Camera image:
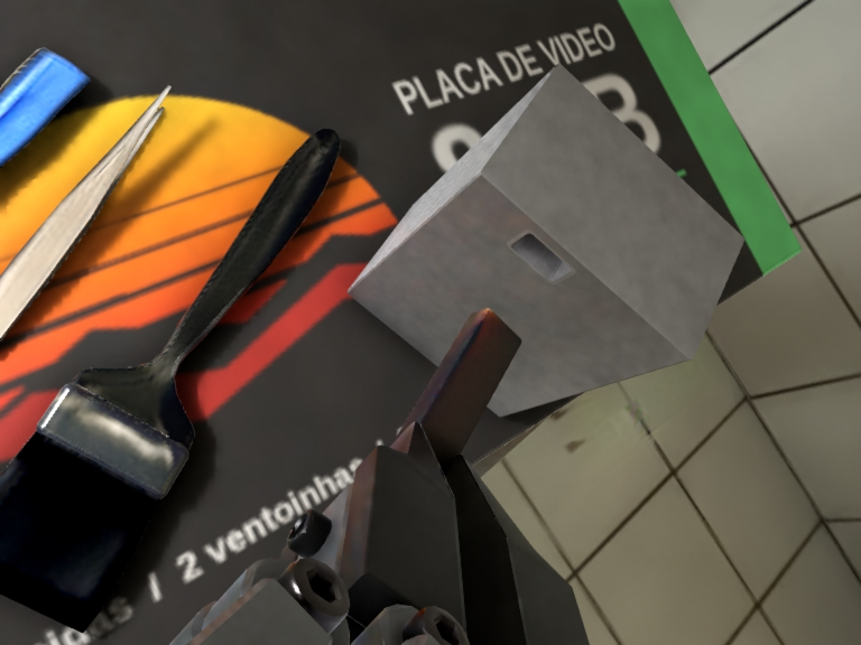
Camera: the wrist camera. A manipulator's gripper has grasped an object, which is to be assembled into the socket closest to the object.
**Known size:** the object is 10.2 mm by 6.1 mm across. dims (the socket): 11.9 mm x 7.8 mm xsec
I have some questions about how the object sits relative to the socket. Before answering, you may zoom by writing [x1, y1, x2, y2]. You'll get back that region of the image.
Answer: [350, 130, 710, 490]
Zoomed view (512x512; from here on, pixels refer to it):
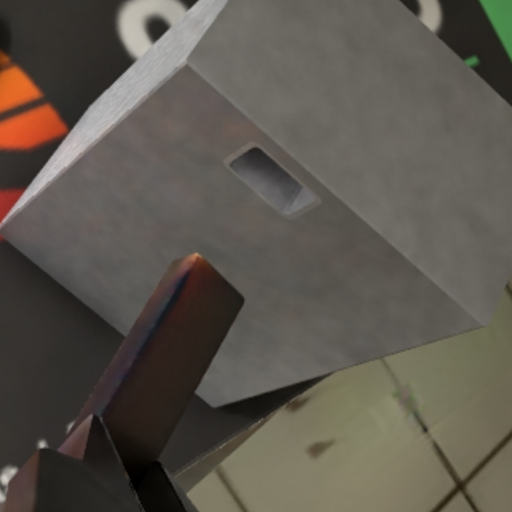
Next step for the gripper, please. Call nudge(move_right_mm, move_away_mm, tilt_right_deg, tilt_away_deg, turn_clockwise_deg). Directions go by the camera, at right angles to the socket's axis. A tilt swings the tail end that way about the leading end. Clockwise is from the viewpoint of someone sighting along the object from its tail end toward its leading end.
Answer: nudge(0.3, -0.3, -1, 0, -9)
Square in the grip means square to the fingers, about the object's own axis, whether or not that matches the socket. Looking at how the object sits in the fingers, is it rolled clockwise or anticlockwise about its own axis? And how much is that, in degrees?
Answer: 8° clockwise
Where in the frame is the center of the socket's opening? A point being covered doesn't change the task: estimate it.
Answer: (271, 181)
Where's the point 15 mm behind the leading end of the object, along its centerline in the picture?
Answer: (159, 365)
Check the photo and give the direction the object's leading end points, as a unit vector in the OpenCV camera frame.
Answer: [0.47, -0.75, 0.47]
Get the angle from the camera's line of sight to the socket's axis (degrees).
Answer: 54
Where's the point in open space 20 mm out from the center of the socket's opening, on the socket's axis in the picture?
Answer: (208, 284)
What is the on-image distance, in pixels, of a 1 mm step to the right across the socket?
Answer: 7.0
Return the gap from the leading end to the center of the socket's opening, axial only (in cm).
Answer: 1.88
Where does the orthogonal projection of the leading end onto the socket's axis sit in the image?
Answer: (212, 278)
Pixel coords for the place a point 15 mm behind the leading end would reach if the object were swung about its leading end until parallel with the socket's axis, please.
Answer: (157, 363)
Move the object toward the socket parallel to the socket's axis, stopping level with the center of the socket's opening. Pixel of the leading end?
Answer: (269, 181)
